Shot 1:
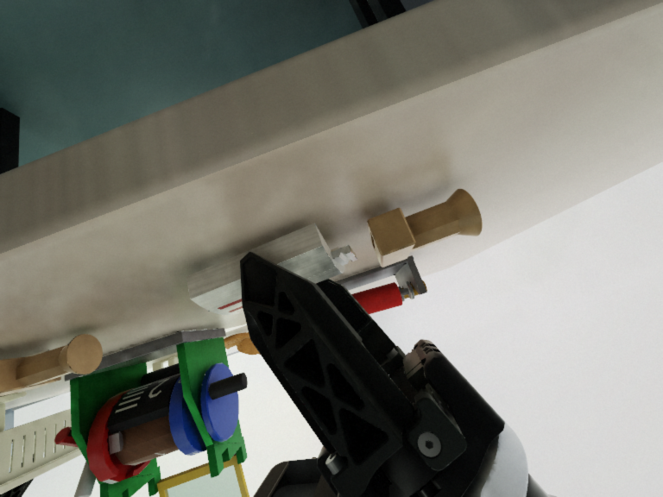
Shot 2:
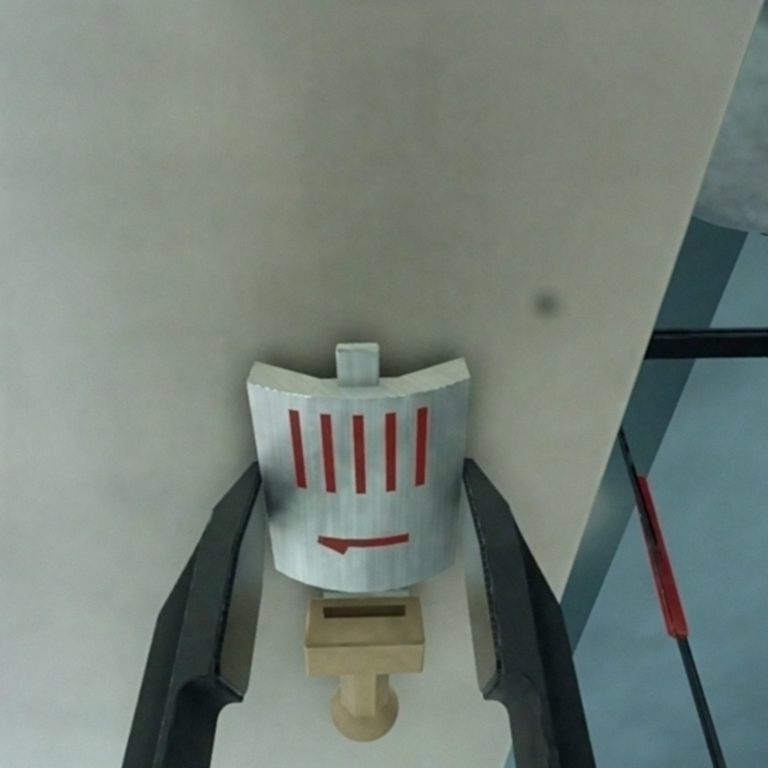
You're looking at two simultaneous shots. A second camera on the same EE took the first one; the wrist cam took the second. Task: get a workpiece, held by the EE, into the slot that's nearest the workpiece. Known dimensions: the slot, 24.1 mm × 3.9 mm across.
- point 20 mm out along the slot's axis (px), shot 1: (333, 256)
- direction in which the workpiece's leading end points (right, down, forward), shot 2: [0.01, 0.87, 0.50]
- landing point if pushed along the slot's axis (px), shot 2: (366, 616)
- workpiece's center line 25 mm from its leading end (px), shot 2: (364, 528)
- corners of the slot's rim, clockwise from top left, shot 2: (324, 606), (404, 604), (405, 615), (323, 618)
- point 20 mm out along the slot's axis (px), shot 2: (364, 562)
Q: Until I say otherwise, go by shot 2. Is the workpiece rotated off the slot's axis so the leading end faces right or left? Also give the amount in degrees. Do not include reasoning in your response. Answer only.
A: right, 2°
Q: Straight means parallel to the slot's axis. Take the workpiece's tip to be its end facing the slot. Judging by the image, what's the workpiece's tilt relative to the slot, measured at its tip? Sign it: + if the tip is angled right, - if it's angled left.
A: 2°
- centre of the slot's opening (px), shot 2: (364, 611)
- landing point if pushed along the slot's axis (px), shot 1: (374, 245)
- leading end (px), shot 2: (366, 592)
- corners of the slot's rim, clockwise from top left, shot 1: (370, 231), (373, 239), (375, 250), (372, 243)
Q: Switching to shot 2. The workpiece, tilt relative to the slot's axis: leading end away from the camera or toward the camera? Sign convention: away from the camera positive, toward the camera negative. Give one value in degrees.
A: +1
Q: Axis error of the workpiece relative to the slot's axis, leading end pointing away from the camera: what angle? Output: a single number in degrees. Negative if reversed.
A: +1
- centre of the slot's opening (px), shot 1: (372, 241)
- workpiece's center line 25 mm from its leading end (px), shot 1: (305, 271)
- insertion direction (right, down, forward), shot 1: [0.93, -0.34, -0.11]
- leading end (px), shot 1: (353, 252)
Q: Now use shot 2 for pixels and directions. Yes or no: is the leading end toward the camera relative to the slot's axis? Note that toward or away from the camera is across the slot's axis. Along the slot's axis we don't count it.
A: yes
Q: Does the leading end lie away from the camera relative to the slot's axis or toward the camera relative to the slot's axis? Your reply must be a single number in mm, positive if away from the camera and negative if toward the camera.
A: -1.9
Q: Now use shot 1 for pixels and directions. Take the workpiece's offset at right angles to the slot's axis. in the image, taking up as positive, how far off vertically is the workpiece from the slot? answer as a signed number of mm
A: -1.7 mm
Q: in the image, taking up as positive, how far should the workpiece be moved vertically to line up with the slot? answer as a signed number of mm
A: +1.7 mm
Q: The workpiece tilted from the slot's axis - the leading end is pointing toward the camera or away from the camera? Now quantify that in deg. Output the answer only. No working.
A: toward, 1°
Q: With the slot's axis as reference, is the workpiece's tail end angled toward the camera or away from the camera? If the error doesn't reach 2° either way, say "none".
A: none
